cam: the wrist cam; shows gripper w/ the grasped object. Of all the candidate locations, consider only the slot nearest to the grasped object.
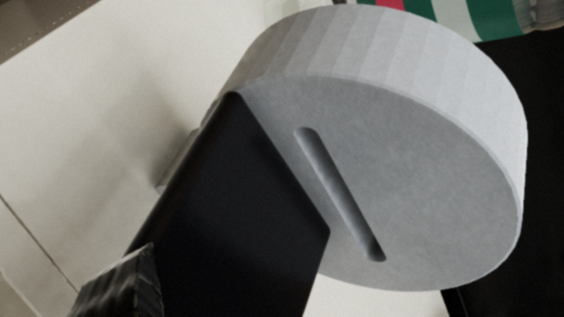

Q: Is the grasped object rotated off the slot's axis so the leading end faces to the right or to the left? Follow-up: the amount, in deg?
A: left, 0.5°
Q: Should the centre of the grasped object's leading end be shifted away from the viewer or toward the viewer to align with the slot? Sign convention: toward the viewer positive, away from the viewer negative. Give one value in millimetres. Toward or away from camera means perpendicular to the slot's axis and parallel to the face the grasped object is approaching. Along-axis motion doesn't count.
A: -9.4
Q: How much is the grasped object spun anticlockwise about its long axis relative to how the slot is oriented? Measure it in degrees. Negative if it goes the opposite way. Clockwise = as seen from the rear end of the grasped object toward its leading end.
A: 2.0
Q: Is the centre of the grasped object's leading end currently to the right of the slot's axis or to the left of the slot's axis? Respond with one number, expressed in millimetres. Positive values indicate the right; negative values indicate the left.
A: -25.6
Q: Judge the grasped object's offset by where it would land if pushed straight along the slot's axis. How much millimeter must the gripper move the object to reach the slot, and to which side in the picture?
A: 25.6 mm to the right
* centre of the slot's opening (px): (343, 201)
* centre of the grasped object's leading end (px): (283, 165)
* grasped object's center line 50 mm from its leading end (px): (230, 284)
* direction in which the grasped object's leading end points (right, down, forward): [0.33, -0.68, 0.65]
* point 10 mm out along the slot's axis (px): (336, 222)
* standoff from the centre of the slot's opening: 2.2 mm
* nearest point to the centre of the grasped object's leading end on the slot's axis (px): (342, 205)
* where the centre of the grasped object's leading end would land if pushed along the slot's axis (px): (285, 161)
